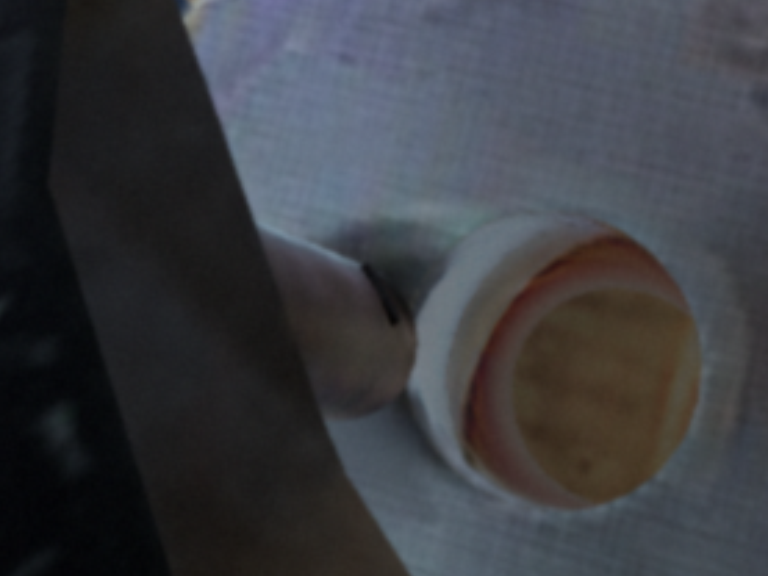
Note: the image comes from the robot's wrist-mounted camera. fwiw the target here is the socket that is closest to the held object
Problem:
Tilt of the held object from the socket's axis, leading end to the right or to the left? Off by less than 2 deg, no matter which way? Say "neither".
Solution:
neither
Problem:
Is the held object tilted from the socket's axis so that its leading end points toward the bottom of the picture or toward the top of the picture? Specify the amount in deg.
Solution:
Up, 1 deg
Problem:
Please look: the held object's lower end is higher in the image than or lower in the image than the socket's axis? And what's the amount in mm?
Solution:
Higher, 1.1 mm
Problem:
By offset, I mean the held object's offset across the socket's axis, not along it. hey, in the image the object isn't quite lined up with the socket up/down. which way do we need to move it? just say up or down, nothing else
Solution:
down
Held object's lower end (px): (340, 340)
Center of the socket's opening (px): (549, 358)
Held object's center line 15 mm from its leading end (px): (307, 332)
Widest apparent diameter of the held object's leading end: 160 px
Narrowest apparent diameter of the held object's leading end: 154 px
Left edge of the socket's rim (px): (401, 361)
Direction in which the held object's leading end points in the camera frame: [0.29, 0.25, 0.92]
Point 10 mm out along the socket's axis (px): (537, 352)
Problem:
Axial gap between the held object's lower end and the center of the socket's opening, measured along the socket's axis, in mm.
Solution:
Unclear when looking along the axis: roughly 0 to 18 mm. A look from the side would settle it.
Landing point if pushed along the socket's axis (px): (368, 350)
